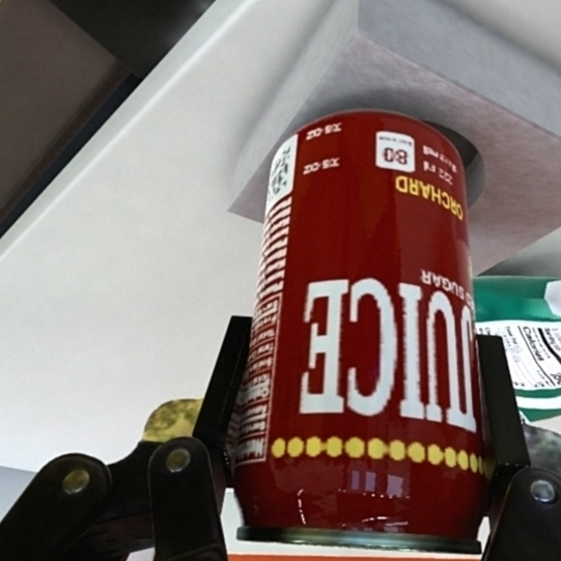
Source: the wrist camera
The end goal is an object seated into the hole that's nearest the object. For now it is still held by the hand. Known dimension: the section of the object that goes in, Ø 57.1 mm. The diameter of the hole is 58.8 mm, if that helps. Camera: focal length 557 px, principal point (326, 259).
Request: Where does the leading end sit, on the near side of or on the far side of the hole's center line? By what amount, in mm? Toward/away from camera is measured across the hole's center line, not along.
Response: Near side, 13.7 mm
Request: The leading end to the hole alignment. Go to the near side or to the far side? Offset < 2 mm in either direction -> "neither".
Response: Far side
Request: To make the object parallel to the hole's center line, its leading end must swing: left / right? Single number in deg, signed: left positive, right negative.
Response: -1
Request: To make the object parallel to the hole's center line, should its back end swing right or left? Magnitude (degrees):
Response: Left, 1°
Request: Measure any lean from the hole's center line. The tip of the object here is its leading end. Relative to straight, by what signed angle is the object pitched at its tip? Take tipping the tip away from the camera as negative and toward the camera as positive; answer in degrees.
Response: +3°
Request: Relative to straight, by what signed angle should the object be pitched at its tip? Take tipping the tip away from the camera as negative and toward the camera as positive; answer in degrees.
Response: -3°
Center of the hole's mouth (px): (393, 183)
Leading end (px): (366, 162)
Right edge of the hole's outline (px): (484, 184)
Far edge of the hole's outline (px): (390, 233)
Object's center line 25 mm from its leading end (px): (365, 233)
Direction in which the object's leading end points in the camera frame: [0.05, -0.88, 0.46]
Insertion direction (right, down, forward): [0.07, -0.86, 0.51]
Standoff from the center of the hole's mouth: 3.1 mm
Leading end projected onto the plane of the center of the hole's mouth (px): (366, 154)
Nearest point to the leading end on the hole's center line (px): (393, 190)
